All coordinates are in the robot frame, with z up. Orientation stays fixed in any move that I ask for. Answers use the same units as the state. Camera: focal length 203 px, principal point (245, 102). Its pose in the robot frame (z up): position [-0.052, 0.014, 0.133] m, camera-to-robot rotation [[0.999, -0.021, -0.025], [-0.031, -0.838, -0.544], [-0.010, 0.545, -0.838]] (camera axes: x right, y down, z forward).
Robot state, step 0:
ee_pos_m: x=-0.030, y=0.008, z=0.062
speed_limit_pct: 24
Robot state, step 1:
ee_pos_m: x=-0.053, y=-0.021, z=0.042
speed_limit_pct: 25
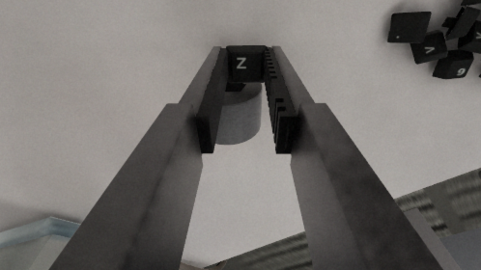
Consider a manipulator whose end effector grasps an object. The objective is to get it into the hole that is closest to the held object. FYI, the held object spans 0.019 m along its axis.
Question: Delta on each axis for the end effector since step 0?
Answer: x=-0.023, y=-0.029, z=-0.020

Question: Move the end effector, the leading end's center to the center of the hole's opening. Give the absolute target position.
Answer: x=-0.063, y=-0.024, z=0.038
